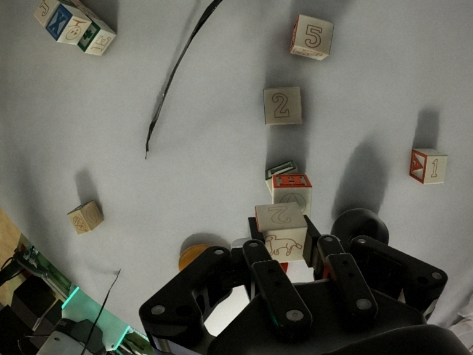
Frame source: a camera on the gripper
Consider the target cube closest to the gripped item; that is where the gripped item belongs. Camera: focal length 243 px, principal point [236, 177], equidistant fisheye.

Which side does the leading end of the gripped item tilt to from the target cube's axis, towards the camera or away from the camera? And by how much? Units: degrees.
Towards, 7°
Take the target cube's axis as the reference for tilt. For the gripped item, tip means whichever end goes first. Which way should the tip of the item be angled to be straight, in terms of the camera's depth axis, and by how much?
Away from the camera, 7°
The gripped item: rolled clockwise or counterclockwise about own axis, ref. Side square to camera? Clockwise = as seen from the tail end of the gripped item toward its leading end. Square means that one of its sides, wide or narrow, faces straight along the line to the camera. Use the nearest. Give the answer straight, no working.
Clockwise
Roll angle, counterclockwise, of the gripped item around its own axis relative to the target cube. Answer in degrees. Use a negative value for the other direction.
1
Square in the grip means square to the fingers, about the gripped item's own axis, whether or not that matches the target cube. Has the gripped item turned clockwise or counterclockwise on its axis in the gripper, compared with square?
Counterclockwise
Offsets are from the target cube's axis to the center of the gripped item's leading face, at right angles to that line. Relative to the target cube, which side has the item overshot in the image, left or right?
Left
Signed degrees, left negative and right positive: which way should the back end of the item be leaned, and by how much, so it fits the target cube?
-6°
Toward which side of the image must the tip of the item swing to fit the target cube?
Right
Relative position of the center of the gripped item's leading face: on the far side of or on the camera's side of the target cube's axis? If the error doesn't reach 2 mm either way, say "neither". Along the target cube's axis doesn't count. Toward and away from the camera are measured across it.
Far side
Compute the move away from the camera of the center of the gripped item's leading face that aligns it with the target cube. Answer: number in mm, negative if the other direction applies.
-5.1
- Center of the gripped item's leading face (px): [275, 220]
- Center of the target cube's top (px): [292, 205]
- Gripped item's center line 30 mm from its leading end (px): [283, 246]
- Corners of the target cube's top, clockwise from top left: [273, 187], [312, 186], [310, 223], [272, 224]
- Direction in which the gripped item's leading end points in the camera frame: [-0.02, -0.40, 0.91]
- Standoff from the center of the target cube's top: 8.9 mm
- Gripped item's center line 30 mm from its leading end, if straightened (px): [277, 242]
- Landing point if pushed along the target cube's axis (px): [275, 214]
